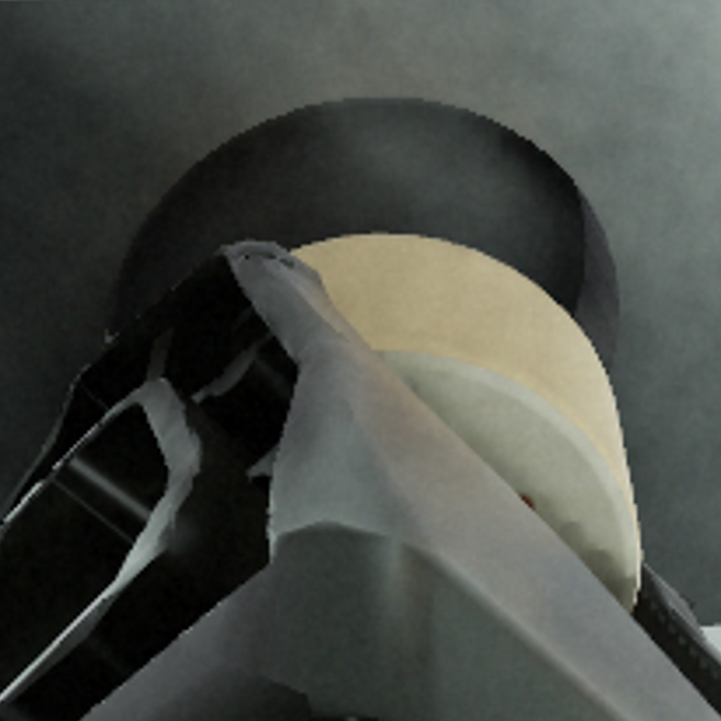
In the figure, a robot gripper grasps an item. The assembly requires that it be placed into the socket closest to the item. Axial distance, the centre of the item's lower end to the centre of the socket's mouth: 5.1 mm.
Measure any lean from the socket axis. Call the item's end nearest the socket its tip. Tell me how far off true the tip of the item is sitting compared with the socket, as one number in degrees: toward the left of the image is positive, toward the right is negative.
-9°
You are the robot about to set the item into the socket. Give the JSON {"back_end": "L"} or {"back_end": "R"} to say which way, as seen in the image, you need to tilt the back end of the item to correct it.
{"back_end": "R"}
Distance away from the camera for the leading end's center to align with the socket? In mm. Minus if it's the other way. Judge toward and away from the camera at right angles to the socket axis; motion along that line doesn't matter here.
-2.9
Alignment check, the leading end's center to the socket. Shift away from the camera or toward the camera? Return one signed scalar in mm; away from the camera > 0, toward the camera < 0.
-2.9
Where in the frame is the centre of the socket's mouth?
(365, 334)
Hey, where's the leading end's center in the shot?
(386, 428)
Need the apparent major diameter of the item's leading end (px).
457 px
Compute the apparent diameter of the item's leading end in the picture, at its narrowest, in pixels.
391 px
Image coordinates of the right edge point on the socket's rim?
(613, 258)
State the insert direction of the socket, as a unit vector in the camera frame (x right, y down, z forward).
[-0.09, -0.32, 0.94]
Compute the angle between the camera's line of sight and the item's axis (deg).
33°
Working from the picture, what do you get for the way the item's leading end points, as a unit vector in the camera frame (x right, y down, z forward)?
[0.07, -0.33, 0.94]
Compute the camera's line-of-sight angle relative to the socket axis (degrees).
31°
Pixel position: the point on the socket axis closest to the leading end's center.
(380, 382)
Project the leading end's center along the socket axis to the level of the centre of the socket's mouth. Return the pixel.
(371, 378)
